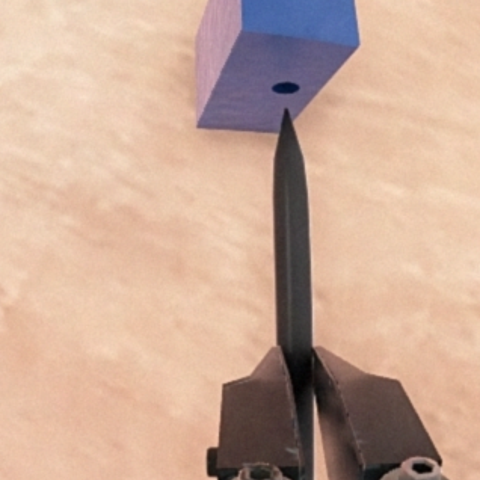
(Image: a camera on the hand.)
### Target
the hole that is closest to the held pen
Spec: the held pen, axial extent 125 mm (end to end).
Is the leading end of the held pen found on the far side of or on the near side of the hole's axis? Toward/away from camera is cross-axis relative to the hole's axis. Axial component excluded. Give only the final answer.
near side
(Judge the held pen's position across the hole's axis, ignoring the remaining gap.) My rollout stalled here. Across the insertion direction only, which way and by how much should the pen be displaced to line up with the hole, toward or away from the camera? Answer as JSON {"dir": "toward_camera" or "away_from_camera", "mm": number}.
{"dir": "away_from_camera", "mm": 3.1}
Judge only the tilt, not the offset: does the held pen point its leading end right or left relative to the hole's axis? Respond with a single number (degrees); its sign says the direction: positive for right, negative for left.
0
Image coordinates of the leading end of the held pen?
[286, 108]
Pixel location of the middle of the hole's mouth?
[285, 88]
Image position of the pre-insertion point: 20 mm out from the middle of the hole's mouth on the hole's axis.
[289, 158]
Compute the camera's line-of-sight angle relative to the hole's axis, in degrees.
63°
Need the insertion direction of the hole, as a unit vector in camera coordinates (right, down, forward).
[-0.03, -1.00, -0.03]
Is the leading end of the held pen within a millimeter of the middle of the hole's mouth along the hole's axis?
no
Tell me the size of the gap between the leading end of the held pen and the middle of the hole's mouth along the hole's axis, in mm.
7.5 mm
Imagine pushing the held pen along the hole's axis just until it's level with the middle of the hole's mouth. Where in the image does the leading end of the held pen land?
[284, 83]
